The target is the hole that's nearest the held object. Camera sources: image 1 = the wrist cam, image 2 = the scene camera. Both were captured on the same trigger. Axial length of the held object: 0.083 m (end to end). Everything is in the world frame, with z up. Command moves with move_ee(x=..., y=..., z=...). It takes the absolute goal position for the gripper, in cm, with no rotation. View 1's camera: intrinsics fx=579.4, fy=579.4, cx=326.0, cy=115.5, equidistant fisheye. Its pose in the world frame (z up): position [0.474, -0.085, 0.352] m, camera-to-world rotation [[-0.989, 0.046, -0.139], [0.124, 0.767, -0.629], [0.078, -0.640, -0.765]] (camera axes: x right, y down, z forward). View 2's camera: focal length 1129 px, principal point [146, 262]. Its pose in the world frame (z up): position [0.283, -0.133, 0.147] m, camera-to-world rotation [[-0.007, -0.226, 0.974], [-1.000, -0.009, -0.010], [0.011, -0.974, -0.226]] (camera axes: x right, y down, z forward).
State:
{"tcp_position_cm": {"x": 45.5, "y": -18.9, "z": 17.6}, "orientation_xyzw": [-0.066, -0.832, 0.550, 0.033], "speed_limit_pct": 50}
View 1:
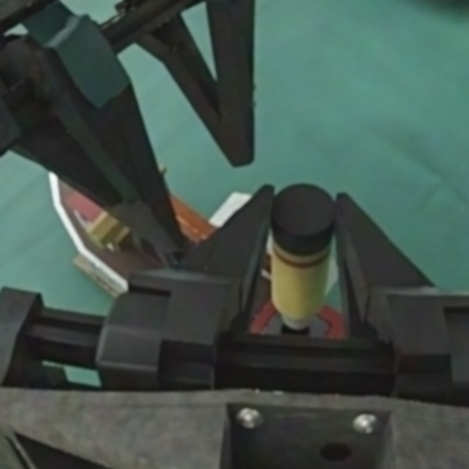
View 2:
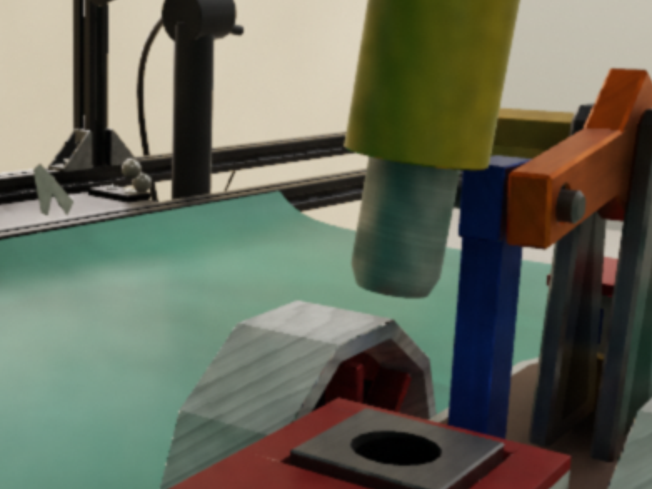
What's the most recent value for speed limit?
50%
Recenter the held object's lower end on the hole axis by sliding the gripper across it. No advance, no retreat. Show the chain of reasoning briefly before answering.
Now at {"x": 45.5, "y": -18.9, "z": 17.6}
Move by {"x": 0.0, "y": -0.2, "z": 0.0}
x: 45.5 + 0.0 = 45.5
y: -18.9 - 0.2 = -19.1
z: 17.6 + 0.0 = 17.6
Answer: move_ee(x=45.5, y=-19.1, z=17.6)
